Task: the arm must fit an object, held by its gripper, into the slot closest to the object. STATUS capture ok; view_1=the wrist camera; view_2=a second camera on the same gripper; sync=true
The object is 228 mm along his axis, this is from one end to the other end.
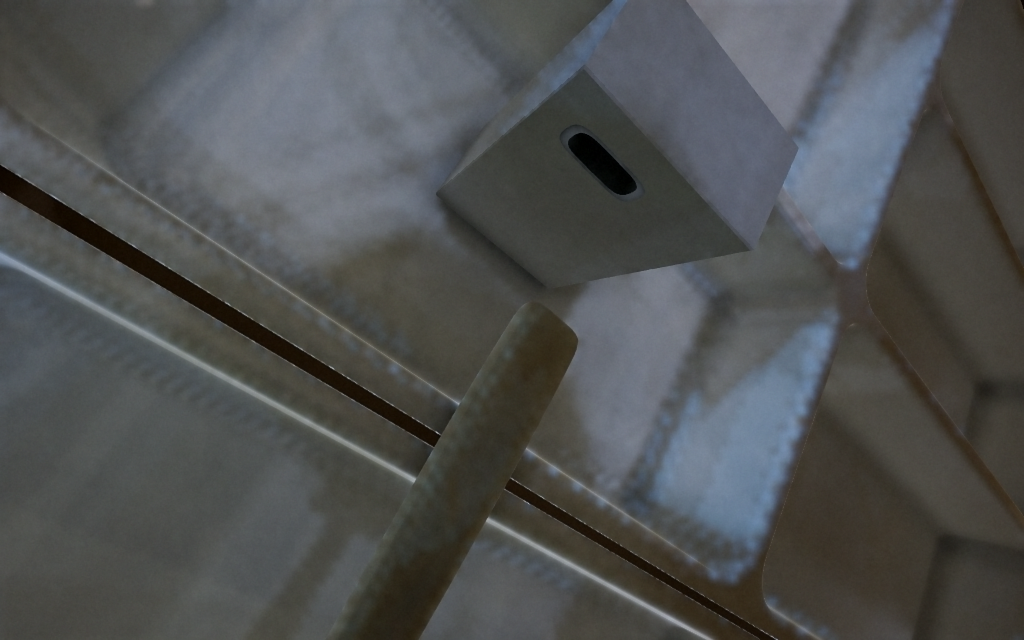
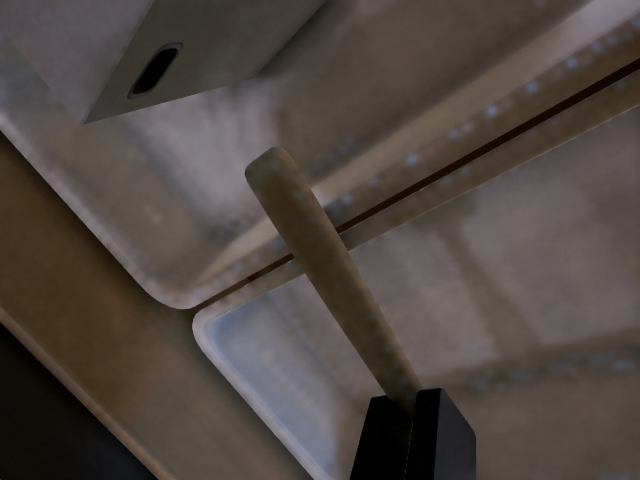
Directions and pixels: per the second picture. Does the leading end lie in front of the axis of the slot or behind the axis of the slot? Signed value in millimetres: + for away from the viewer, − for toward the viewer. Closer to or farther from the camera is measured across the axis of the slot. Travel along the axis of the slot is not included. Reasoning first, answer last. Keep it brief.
The second picture: leading end at [260, 156], slot at [154, 72]
The first picture: leading end at [555, 317], slot at [602, 165]
Let g be the gap along the axis, d the offset away from the second picture's camera, and s the offset to the right in the second picture
s ≈ 8.5 mm
In the second picture it looks 27.8 mm out along the axis: 0.93 g + 0.36 d - 0.02 s = 27.8
In the first picture it looks 7.2 mm across the axis (right is positive): -0.88 d + 0.48 s = 7.2
Solving: g = 31.4 mm, d = -3.5 mm
Answer: -3.5

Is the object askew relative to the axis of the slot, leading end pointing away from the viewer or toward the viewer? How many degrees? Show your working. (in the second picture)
If it were straight, the object would be seen about 86° from end-on
It's seen about 83° from end-on
Its back end leans 86 - 83 = 3° toward the viewer, so its leading end points away from the viewer
Answer: 3° away

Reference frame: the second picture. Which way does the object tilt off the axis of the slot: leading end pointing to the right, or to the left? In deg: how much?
5° right
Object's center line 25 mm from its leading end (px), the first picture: [491, 428]
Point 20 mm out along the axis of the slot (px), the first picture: [557, 241]
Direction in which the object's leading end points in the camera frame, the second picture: [-0.51, -0.84, -0.16]
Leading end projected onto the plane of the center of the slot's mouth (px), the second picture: [179, 46]
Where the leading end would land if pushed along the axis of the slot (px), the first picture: [622, 197]
